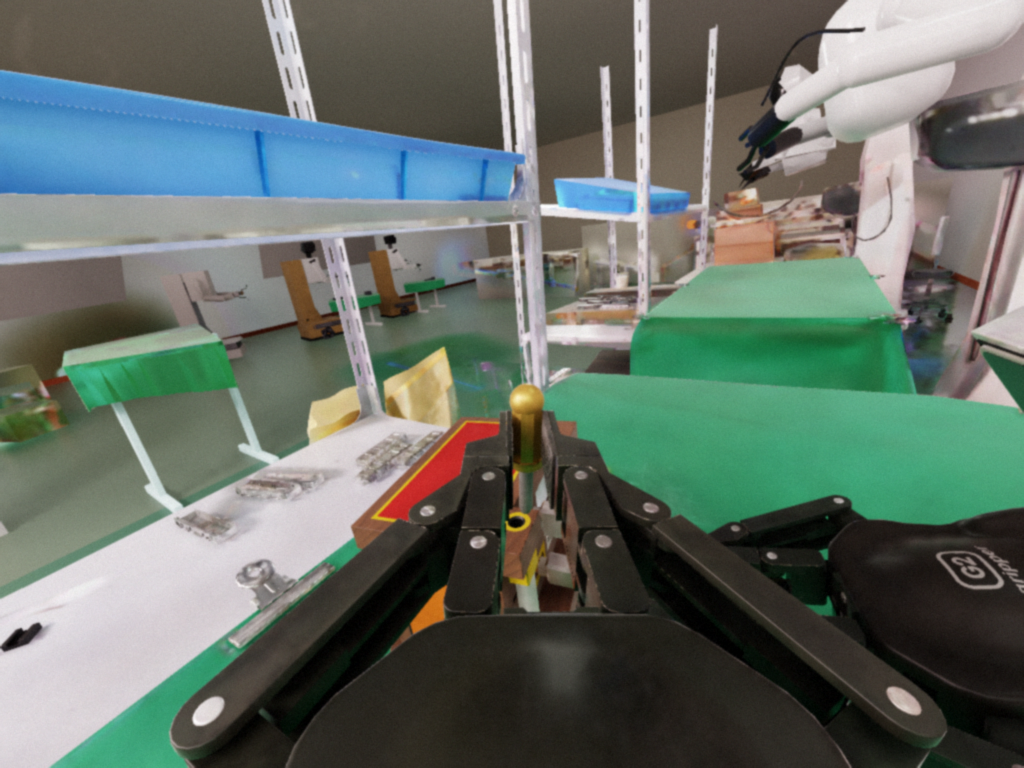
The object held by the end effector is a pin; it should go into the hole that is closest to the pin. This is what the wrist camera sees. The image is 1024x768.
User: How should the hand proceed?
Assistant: Swing the pin's upper end 7° to the left, pivoting on its lower end. Shift the pin 4.7 mm to the left and 3.6 mm away from the viewer. Then slide it straight in.
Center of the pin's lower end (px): (525, 511)
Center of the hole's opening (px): (516, 521)
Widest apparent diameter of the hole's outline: 16 px
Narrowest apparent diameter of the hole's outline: 10 px
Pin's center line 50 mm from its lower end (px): (526, 407)
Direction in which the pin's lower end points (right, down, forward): [0.00, 0.94, 0.33]
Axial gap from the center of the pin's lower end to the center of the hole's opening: 7.6 mm
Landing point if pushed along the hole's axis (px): (527, 525)
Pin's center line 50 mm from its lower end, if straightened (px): (512, 409)
